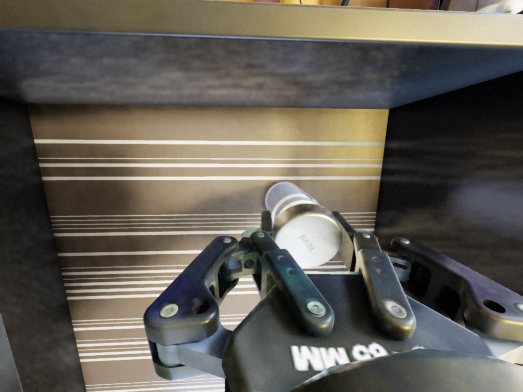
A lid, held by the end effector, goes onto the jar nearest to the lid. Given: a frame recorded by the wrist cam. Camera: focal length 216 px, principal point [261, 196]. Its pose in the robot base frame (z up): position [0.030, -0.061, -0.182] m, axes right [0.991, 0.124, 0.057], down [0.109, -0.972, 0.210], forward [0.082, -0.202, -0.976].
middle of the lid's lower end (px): [303, 230]
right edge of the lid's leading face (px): [335, 230]
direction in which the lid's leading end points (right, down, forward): [-0.02, -0.46, 0.89]
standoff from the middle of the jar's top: 24 mm
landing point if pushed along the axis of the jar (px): [296, 219]
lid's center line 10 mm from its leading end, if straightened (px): [307, 236]
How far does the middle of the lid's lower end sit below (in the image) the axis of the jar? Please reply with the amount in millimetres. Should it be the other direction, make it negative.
-1
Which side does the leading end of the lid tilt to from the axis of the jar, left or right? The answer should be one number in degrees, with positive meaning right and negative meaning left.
+2.3
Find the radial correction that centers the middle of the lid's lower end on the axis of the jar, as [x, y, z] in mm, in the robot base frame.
[1.3, -0.6, 0.0]
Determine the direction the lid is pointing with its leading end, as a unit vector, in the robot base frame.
[0.01, 0.26, -0.96]
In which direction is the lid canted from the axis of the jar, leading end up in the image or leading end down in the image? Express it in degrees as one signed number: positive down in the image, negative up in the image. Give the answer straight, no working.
-15.1
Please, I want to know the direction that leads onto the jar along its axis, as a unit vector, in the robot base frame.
[0.00, 0.00, -1.00]
